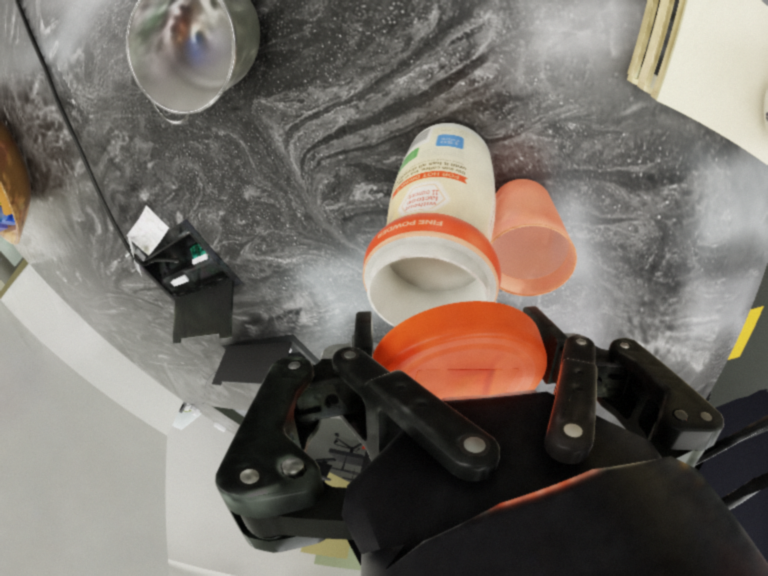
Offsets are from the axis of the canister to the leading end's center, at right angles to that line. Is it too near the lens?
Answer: Yes
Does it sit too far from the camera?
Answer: No.
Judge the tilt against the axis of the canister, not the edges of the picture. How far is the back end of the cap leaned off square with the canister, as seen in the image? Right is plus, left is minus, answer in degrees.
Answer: 14.2°
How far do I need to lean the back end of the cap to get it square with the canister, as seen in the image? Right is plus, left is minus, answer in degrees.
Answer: -14.2°
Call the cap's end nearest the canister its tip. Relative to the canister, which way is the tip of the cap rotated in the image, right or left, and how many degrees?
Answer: Left, 14.2 degrees
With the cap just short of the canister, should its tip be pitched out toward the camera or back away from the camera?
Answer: Out toward the camera
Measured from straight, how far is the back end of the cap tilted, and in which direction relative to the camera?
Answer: 5.0°, toward the camera
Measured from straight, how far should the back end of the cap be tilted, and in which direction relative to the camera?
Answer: 5.0°, away from the camera
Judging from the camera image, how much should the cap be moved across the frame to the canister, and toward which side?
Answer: 18.4 mm toward the left
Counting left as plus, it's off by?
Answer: -18.4 mm
